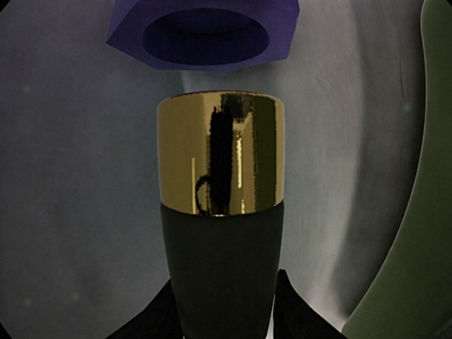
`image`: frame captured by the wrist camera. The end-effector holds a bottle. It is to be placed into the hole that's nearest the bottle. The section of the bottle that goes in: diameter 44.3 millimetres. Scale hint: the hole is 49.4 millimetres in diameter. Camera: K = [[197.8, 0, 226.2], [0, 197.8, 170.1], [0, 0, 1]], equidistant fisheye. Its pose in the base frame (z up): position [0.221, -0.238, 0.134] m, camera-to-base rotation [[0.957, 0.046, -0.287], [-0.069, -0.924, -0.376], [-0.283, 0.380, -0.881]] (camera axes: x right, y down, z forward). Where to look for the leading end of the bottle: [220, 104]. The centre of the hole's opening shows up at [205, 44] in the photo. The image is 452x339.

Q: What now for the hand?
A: Shift the bottle 6 mm left and 3 mm to the far side. Then push it straight in.

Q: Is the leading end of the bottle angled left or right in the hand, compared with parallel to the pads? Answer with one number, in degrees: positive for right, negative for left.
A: -1

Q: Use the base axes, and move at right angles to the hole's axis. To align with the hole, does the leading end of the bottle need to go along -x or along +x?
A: -x

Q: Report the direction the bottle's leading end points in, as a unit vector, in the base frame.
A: [-0.02, 0.97, -0.24]

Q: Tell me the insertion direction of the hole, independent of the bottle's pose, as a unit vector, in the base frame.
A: [0.00, 0.97, -0.23]
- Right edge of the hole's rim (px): [267, 47]
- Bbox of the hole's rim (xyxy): [140, 7, 269, 65]
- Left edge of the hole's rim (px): [144, 48]
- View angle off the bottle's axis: 79°
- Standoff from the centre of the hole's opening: 26 mm
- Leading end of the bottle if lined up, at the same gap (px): [204, 106]
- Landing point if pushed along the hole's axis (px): [220, 40]
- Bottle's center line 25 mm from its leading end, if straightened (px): [220, 174]
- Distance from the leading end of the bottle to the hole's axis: 7 mm
